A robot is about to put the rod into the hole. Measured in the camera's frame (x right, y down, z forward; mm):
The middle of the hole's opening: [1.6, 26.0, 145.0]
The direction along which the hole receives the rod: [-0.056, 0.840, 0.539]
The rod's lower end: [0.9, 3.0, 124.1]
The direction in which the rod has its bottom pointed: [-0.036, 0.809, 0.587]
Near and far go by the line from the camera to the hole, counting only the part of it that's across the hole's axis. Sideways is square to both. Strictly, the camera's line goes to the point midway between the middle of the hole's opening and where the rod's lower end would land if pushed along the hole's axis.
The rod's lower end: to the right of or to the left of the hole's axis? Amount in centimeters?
0.21 cm left

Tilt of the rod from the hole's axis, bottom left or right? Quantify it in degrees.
1° right

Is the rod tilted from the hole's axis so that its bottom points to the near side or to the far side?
Far side

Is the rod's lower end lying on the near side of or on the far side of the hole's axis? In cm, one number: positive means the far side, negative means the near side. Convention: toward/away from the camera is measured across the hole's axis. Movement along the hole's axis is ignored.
-0.54
